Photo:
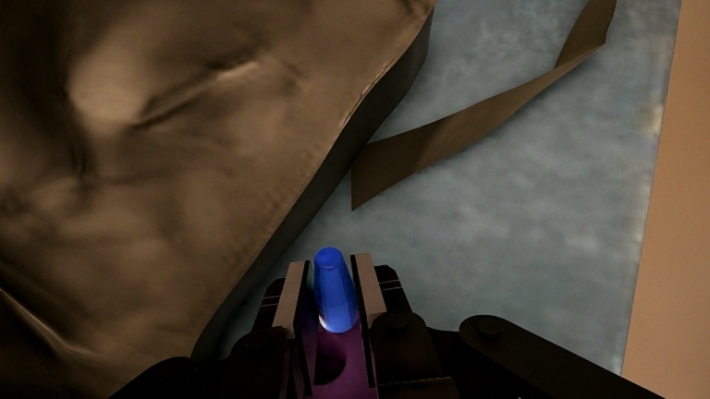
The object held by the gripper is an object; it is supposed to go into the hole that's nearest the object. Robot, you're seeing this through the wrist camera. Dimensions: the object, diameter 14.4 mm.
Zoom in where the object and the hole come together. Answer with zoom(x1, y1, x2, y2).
zoom(220, 169, 450, 399)
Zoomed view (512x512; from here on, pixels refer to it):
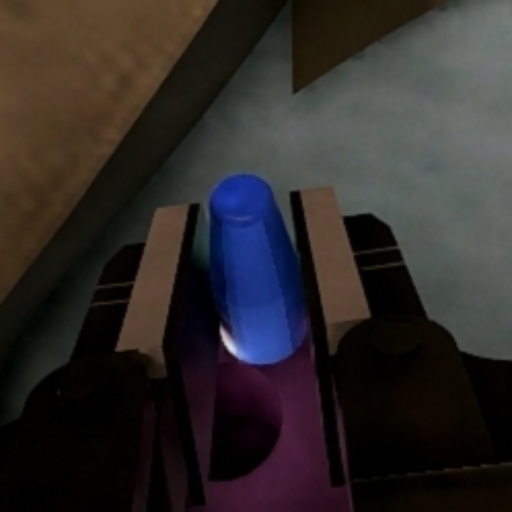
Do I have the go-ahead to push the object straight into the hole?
No. Shift the object 9.9 mm to the left and 10.3 mm nearer to the camera. Then push it straight in.
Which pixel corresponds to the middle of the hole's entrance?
[223, 418]
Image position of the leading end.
[264, 324]
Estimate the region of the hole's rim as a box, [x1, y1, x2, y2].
[164, 361, 282, 481]
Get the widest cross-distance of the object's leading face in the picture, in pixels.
88
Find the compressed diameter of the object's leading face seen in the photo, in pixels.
79
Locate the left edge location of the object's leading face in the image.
[221, 336]
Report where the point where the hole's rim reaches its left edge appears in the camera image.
[165, 436]
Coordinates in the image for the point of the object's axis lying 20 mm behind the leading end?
[251, 253]
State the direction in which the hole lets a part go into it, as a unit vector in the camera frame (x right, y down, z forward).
[0.07, 0.74, 0.67]
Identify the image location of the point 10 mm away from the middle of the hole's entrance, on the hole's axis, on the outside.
[215, 389]
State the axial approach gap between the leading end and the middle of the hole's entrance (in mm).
6.2
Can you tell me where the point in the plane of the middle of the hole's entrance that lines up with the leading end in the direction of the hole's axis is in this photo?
[268, 343]
